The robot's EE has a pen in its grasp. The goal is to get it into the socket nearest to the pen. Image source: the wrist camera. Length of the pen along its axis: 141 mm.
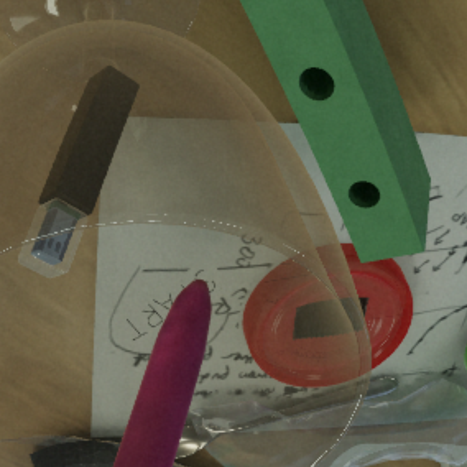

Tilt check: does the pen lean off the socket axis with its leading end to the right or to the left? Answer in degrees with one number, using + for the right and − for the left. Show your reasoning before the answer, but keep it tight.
Leading end at [201, 281]
30 mm back along its center line: [165, 398]
If it were straight, that would be at [153, 390]
The difference has a component of 13.3 px to the right
At about 5.5 px/mm, that's 13.3 / 5.5 = 2.4 mm
Its back end leans asin(2.4 / 30) = 5° that way, so its leading end points to the left
=> -5

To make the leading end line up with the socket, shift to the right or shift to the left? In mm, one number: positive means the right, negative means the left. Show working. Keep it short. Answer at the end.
Leading end at [201, 281], socket at [316, 84]
Gap along the axis ≈ 101.0 mm
Pushed straight in, it lands at [292, 68]
Its miss has a component of 28.4 px to the left
Scale that way ≈ 3.2 px/mm
Offset = 28.4 / 3.2 = 8.9 mm
=> +8.9

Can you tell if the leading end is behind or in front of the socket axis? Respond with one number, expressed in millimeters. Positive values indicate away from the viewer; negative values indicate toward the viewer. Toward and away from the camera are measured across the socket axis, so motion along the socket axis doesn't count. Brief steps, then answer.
Leading end at [201, 281], socket at [316, 84]
Gap along the axis ≈ 101.0 mm
Pushed straight in, it lands at [292, 68]
Its miss has a component of 5.9 px toward the viewer
Scale that way ≈ 2.77 px/mm
Offset = 5.9 / 2.77 = 2.1 mm
=> -2.1
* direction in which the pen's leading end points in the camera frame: [0.25, -0.73, 0.64]
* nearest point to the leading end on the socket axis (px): [238, 303]
